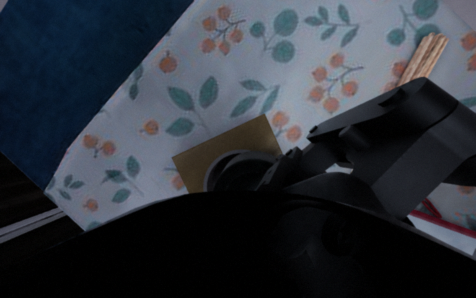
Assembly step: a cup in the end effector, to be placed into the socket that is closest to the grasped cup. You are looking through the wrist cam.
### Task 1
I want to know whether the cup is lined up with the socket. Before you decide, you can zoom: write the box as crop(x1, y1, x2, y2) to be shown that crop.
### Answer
crop(170, 128, 340, 298)
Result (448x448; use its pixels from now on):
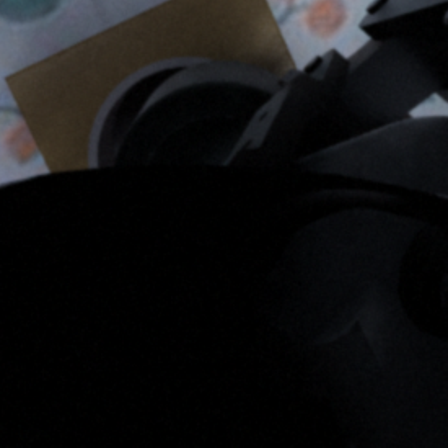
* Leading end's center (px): (224, 155)
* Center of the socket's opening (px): (188, 159)
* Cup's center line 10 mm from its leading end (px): (223, 162)
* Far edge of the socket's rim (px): (192, 248)
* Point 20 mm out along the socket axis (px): (187, 177)
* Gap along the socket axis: 5.3 mm
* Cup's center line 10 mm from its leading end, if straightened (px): (225, 164)
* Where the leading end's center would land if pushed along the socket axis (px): (223, 151)
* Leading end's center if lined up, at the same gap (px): (188, 163)
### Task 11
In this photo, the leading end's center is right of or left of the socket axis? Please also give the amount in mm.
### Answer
Right, 14.9 mm
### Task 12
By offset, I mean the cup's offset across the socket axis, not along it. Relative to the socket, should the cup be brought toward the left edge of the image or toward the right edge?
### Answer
It should be brought toward the left edge.
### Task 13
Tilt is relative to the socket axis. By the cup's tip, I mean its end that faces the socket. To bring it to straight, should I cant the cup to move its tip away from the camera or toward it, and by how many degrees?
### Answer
Tip toward the camera, 5°
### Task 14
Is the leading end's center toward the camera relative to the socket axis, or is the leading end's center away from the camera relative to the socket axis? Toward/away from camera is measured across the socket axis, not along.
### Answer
Toward
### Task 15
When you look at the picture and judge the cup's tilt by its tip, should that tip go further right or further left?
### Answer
The tip should go further left.
